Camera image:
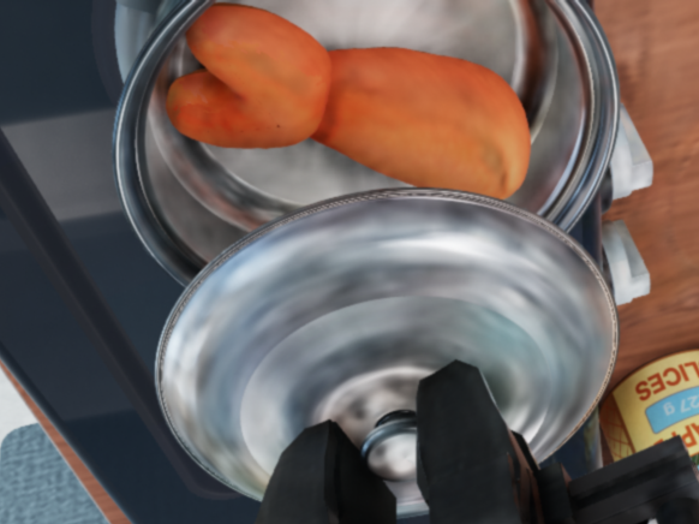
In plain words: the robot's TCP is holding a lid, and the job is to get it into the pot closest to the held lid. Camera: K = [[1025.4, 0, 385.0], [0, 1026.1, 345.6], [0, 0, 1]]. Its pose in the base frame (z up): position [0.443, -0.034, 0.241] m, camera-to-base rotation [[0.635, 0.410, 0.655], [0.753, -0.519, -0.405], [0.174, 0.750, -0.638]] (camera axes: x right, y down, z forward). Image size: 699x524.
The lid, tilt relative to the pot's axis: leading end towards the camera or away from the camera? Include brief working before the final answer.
If it were straight, the lid would be seen about 52° from end-on
It's seen about 47° from end-on
Its tail end leans 52 - 47 = 5° towards the camera, so its leading end points away from the camera
Answer: away

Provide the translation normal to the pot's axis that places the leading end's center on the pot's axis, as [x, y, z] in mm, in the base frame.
[-24.4, 22.1, 0.0]

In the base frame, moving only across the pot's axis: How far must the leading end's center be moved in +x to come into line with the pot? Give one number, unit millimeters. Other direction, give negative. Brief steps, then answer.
Move right ≈ 6.6 mm, along [0.51, 0.86, 0.00]
Move away from the camera ≈ -32.2 mm, along [0.86, -0.51, 0.00]
x: 6.6 × 0.51 + -32.2 × 0.86 = -24.3 mm
Answer: -24.3

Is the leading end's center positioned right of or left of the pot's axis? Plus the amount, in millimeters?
6.6 mm left

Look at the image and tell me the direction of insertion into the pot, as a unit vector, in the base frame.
[0.00, 0.00, -1.00]

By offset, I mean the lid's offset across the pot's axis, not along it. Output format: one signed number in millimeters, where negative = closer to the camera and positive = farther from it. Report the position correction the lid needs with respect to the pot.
-32.2

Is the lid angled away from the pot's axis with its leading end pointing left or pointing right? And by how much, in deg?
2° right

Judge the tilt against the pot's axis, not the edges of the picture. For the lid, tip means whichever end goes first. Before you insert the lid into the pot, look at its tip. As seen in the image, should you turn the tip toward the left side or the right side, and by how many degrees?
The left side, 2 degrees
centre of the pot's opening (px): [373, 164]
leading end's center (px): [390, 370]
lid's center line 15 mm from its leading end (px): [399, 425]
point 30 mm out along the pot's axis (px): [400, 270]
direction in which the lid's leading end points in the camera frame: [-0.12, -0.70, 0.70]

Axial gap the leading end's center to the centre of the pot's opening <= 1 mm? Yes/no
no
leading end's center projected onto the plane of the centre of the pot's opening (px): [369, 279]
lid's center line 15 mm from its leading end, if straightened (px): [404, 428]
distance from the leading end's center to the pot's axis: 32.9 mm
